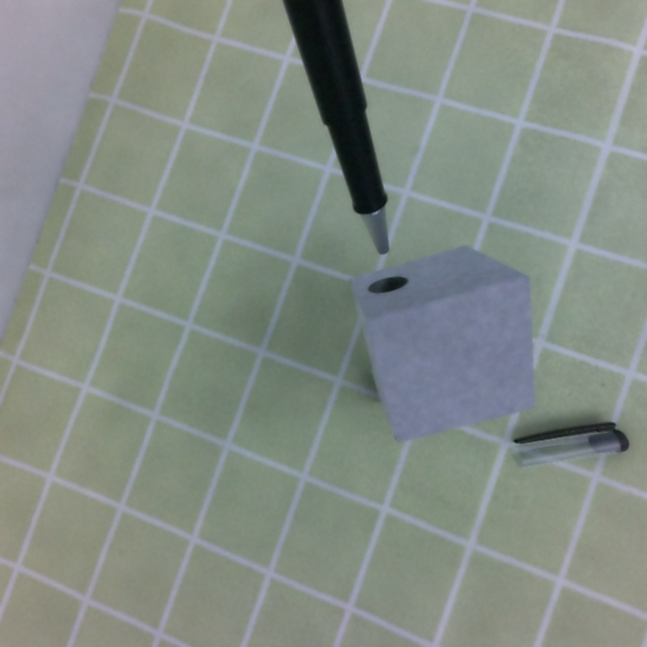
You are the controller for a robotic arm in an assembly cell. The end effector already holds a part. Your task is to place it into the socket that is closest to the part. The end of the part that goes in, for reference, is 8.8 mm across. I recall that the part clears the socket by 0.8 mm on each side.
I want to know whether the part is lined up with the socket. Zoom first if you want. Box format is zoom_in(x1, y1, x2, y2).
zoom_in(300, 140, 480, 320)
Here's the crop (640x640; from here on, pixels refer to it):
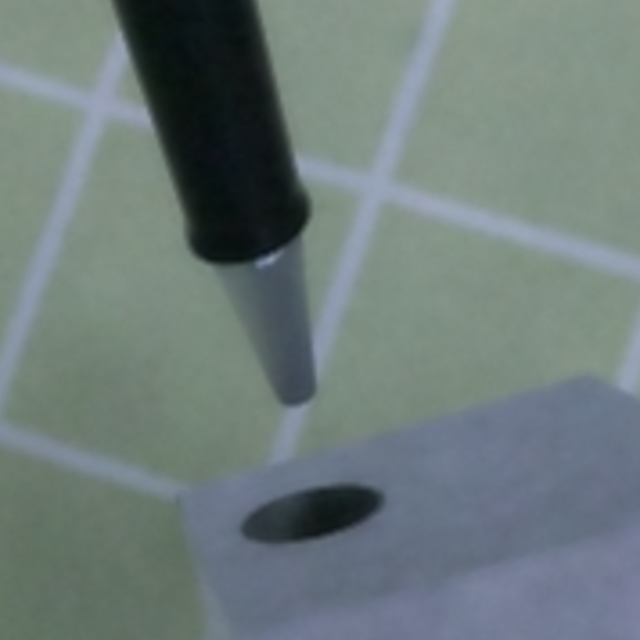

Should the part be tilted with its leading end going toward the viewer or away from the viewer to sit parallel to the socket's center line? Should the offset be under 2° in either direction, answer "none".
toward

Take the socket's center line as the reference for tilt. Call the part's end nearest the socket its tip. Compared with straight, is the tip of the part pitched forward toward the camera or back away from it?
The tip is pitched back away from the camera.

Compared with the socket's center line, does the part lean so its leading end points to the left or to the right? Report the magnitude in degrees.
right, 3°

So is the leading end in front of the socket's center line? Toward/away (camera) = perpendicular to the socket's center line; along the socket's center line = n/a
no

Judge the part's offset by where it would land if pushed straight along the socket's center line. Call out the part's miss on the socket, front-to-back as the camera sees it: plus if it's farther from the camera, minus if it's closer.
+2 mm

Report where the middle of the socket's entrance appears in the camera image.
[311, 513]

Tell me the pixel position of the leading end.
[297, 394]

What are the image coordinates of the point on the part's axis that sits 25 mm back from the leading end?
[211, 95]

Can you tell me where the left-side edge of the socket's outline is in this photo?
[246, 528]

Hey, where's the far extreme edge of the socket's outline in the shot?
[307, 491]

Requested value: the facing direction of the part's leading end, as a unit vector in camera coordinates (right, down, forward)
[0.34, 0.60, 0.72]

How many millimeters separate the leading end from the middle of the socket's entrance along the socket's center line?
9 mm

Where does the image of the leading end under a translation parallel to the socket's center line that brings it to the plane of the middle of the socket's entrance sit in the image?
[320, 500]
